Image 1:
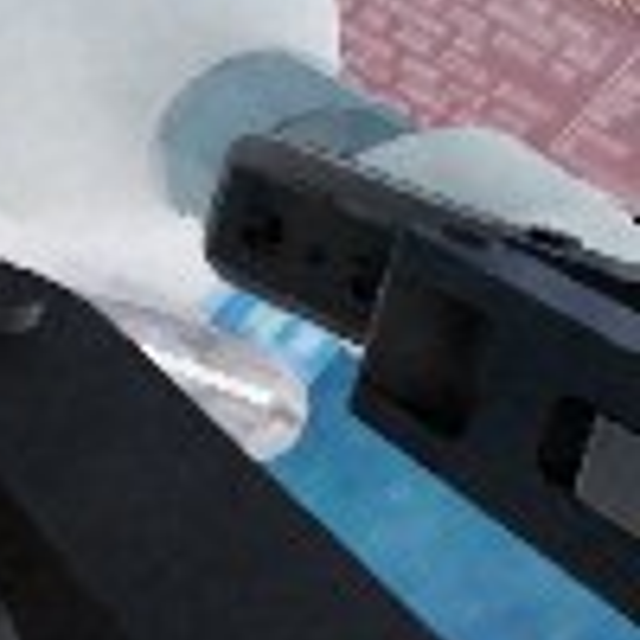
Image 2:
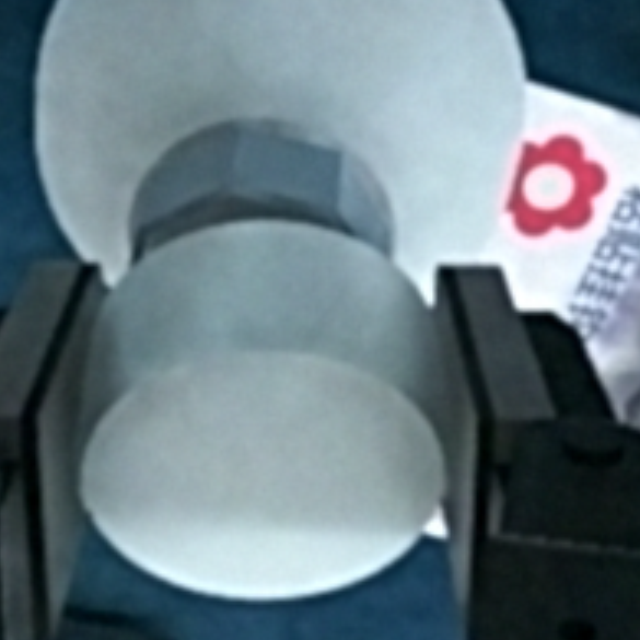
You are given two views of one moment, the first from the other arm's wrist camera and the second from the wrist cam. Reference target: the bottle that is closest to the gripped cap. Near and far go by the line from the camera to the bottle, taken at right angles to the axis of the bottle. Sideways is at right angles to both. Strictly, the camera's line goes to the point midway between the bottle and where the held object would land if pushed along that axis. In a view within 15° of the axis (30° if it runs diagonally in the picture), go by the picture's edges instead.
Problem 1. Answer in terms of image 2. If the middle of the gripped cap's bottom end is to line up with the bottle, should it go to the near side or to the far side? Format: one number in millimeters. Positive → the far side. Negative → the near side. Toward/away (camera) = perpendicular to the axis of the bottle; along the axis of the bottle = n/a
0.5
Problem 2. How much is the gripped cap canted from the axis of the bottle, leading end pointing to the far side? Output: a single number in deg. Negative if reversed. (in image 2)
-8
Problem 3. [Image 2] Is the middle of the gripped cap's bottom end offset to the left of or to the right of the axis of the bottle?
Right
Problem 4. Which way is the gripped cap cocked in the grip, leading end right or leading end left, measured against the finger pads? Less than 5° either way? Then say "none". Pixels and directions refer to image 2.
none
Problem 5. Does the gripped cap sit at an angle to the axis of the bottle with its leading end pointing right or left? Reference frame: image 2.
Left
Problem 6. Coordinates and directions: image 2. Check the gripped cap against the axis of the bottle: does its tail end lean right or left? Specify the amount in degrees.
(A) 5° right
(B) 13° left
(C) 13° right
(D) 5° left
A
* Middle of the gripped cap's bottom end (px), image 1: [409, 228]
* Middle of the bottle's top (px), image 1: [332, 189]
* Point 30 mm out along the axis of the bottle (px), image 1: [521, 305]
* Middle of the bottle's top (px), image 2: [251, 304]
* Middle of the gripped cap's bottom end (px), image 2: [266, 357]
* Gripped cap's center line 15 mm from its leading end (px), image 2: [265, 465]
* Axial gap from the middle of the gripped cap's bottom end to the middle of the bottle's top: 10.4 mm
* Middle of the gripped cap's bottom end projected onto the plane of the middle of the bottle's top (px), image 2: [273, 303]
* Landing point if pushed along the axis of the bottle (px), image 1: [348, 190]
